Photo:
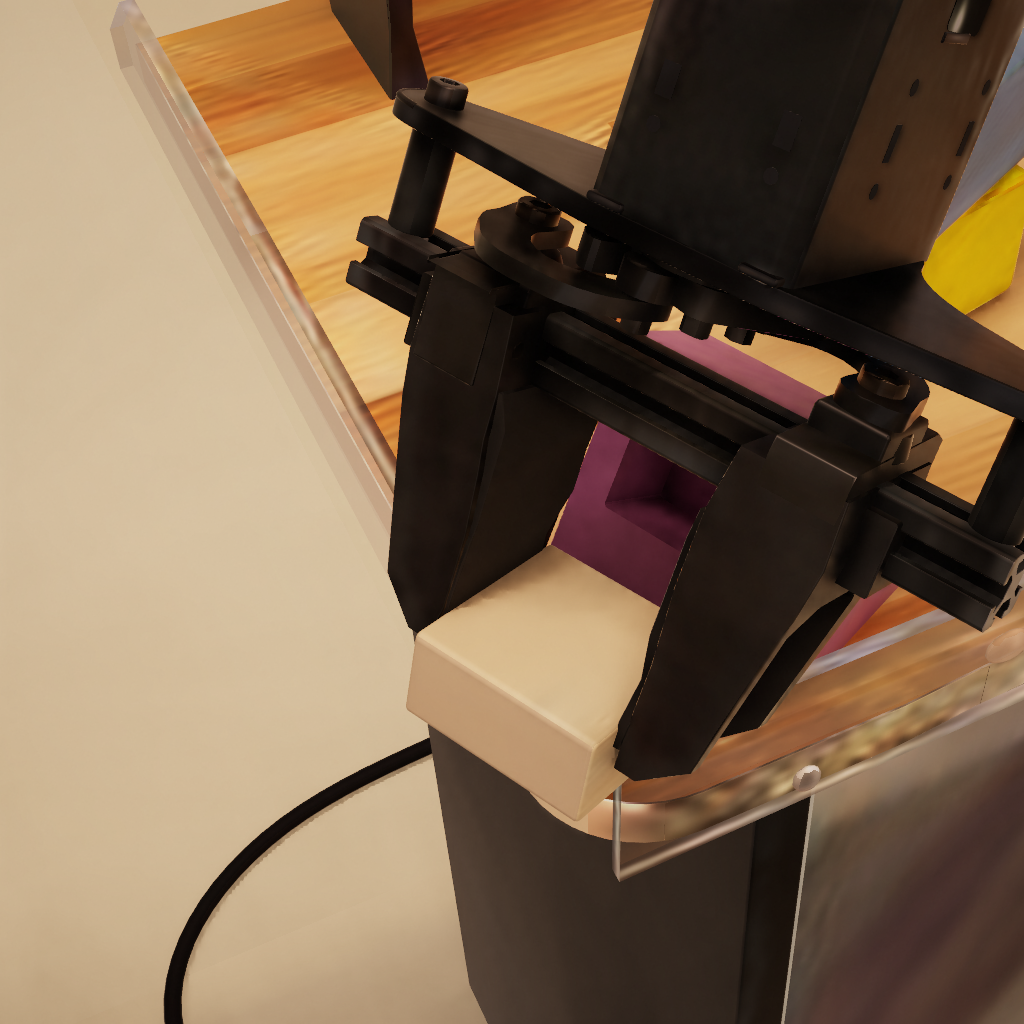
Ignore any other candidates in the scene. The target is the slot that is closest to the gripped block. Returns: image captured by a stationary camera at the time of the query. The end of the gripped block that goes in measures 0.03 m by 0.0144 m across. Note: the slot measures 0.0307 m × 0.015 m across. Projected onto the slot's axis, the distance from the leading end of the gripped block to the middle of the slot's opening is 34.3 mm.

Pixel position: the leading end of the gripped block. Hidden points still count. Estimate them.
[625, 627]

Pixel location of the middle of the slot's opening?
[692, 508]

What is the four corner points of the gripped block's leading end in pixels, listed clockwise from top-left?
[551, 540], [723, 640], [701, 716], [536, 616]

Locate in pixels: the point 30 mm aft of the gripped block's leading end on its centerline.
[496, 724]

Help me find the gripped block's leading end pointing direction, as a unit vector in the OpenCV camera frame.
[0.61, -0.38, 0.69]

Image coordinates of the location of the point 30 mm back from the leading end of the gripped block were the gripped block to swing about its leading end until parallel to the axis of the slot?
[503, 661]

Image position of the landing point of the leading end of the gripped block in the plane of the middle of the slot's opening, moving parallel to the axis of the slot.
[739, 596]

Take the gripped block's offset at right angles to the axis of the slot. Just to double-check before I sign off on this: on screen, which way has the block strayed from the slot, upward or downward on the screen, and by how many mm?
Downward, 16 mm

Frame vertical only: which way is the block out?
Toward the bottom

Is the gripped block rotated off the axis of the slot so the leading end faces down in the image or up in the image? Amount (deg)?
Up, 16°

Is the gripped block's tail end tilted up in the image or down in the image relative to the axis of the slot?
Down

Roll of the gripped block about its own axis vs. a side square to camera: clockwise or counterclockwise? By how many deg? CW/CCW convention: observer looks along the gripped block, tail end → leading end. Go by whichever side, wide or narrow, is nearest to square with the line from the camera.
Counterclockwise, 30°

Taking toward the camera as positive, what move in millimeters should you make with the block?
-5 mm

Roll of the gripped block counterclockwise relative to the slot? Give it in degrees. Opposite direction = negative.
0

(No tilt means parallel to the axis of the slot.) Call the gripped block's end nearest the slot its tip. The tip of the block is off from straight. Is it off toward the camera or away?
toward

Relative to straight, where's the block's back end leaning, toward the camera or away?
It's leaning away from the camera.

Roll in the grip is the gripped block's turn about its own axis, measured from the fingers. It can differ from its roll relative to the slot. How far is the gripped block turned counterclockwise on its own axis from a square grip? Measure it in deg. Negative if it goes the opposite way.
1
